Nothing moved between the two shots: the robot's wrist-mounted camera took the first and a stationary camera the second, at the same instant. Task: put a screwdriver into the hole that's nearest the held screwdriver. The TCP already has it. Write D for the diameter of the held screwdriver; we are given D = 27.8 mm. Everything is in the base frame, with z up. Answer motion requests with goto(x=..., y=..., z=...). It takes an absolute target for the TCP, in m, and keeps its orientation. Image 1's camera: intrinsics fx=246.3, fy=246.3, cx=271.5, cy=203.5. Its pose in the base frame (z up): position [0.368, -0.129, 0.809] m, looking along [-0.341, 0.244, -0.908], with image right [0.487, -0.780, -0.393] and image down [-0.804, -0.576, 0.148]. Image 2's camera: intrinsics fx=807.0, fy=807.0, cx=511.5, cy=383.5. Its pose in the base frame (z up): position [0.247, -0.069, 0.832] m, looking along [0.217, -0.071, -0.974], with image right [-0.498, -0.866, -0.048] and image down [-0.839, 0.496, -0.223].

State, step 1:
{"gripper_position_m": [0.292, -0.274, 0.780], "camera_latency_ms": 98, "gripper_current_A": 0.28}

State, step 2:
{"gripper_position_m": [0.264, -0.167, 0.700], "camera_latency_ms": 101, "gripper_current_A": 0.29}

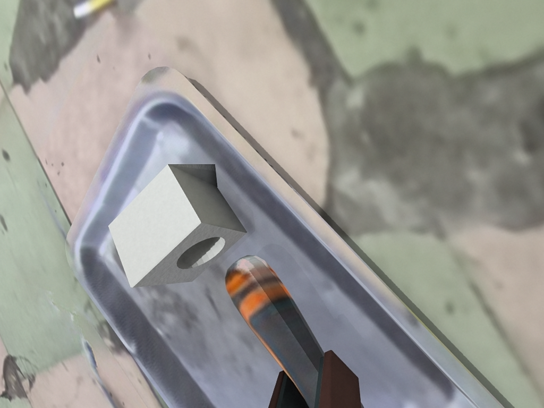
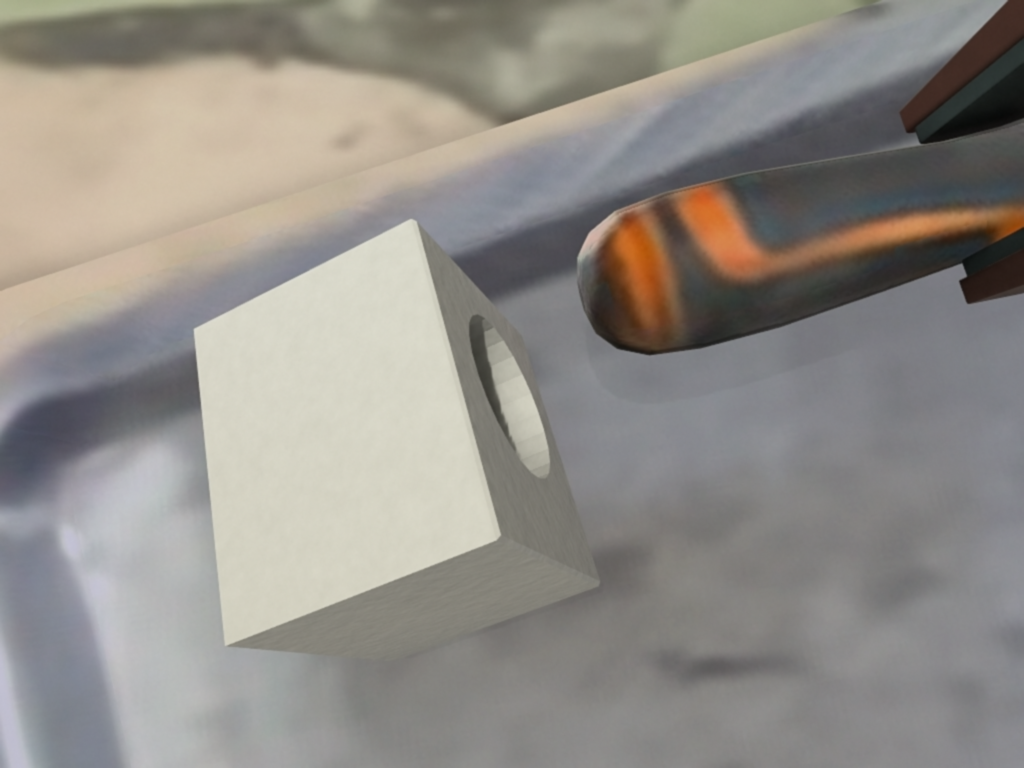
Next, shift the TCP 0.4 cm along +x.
goto(x=0.268, y=-0.167, z=0.700)
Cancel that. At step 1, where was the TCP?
[0.292, -0.274, 0.780]
